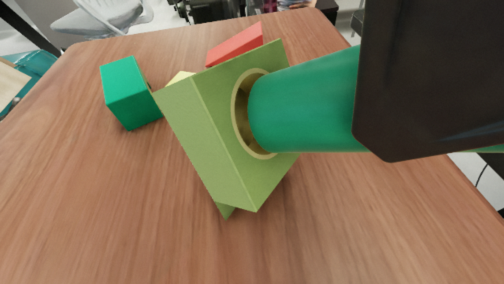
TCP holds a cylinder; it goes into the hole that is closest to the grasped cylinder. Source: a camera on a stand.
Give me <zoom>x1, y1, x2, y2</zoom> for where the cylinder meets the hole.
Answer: <zoom>230, 60, 400, 230</zoom>
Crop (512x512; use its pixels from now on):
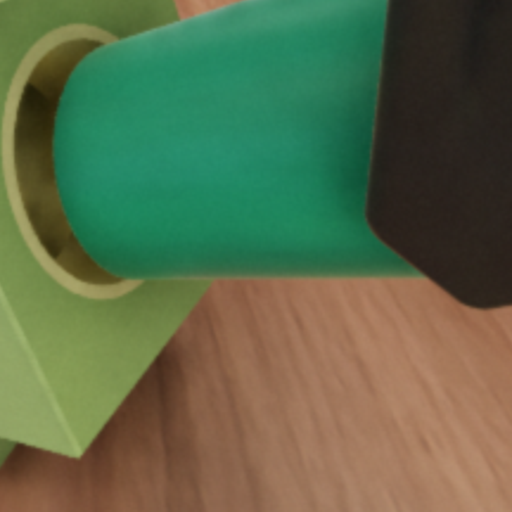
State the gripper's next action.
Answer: Move the cylinder 3.1 mm nearer to the camera. Then push it straight in.
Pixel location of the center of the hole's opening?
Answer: (103, 163)
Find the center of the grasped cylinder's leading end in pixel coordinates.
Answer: (128, 163)
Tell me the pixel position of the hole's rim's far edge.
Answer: (170, 154)
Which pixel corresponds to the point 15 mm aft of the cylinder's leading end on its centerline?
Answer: (236, 149)
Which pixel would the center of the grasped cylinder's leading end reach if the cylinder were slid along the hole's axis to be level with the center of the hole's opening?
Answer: (119, 165)
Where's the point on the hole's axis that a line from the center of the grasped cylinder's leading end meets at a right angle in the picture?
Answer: (113, 162)
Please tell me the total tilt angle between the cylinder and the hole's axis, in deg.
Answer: 1
